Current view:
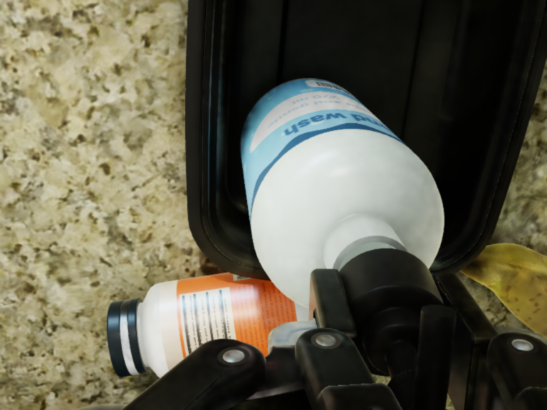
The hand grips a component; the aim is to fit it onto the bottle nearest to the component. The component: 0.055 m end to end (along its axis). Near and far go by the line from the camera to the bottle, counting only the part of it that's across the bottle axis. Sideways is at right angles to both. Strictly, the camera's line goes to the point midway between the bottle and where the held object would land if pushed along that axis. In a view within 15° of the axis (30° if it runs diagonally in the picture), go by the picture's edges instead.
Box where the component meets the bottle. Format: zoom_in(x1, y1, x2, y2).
zoom_in(247, 110, 547, 410)
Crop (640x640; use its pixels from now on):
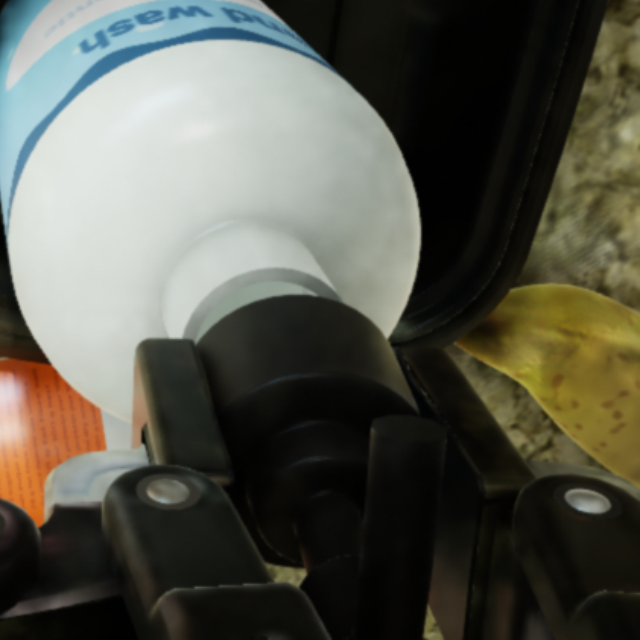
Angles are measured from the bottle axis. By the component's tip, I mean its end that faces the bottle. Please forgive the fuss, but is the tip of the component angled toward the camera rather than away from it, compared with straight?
Yes
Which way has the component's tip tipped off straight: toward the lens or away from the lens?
Toward the lens, by 2°.
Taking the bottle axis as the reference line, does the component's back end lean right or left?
Left
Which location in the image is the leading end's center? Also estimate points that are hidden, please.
[288, 386]
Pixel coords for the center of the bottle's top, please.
[267, 348]
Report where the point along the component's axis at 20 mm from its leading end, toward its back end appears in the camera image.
[316, 483]
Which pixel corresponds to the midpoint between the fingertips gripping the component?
[284, 407]
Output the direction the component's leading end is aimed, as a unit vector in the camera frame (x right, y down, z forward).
[0.00, -0.42, 0.91]
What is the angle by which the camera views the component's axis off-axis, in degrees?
34°
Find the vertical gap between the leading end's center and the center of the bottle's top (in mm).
11.4 mm
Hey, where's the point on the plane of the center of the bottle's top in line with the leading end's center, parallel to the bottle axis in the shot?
[267, 346]
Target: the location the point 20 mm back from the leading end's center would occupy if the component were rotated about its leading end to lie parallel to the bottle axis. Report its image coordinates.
[333, 471]
